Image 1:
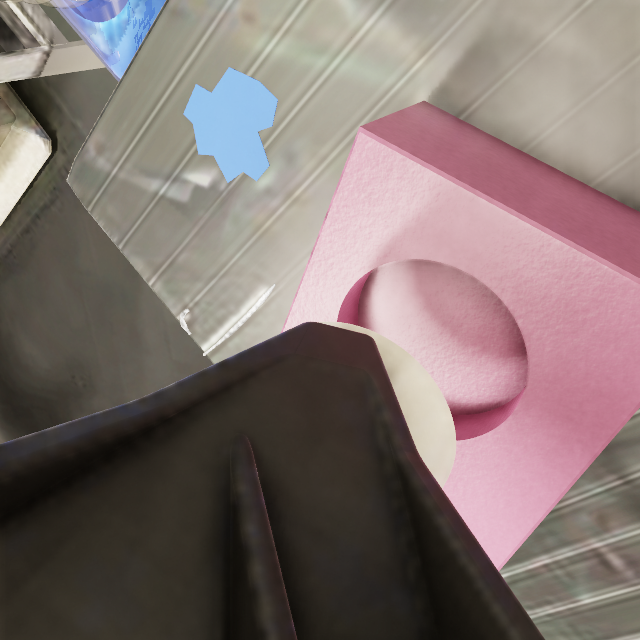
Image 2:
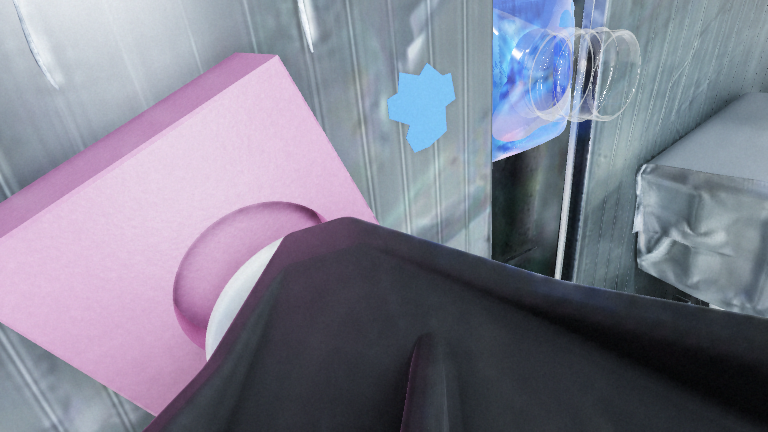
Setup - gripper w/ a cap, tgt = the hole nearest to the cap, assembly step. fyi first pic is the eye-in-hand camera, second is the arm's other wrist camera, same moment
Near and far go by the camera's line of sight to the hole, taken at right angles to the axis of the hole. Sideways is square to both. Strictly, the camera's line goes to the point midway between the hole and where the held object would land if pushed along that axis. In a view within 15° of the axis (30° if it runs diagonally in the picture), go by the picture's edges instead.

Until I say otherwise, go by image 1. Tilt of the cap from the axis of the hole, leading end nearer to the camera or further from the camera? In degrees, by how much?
0 degrees

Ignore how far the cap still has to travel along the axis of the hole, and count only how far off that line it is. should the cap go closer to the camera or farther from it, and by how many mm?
closer to the camera, 4.0 mm

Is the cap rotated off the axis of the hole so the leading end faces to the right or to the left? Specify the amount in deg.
Left, 1 degree
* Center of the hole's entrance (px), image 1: [425, 354]
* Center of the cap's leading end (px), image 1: [350, 420]
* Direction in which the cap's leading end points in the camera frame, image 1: [0.46, -0.41, 0.79]
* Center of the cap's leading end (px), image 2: [316, 321]
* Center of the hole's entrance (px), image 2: [268, 283]
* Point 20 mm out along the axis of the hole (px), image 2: [298, 326]
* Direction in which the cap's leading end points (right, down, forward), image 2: [-0.51, -0.33, 0.79]
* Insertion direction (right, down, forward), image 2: [-0.53, -0.32, 0.79]
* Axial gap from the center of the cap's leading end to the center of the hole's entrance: 2.68 cm
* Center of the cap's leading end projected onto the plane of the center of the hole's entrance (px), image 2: [272, 265]
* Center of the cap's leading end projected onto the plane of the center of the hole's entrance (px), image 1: [404, 356]
